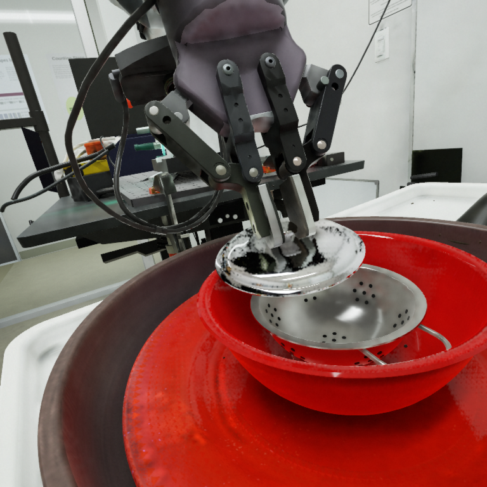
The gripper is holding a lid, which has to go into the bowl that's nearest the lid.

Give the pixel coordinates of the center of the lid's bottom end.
(287, 251)
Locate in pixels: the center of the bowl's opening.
(332, 274)
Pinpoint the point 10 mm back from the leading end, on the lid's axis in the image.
(285, 238)
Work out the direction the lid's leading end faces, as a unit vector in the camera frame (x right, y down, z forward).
[0.18, 0.88, 0.45]
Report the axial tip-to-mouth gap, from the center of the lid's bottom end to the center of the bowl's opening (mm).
8.8
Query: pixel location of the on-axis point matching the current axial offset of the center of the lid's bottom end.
(331, 260)
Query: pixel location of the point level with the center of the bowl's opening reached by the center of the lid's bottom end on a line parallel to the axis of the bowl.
(288, 263)
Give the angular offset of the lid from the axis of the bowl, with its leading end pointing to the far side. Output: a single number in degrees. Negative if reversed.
9
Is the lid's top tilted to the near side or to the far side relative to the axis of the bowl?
near side
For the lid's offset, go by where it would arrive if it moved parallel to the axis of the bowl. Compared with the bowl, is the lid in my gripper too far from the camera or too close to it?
It's too far from the camera.
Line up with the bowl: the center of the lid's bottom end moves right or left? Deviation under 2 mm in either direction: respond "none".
right
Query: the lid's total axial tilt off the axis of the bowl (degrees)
9
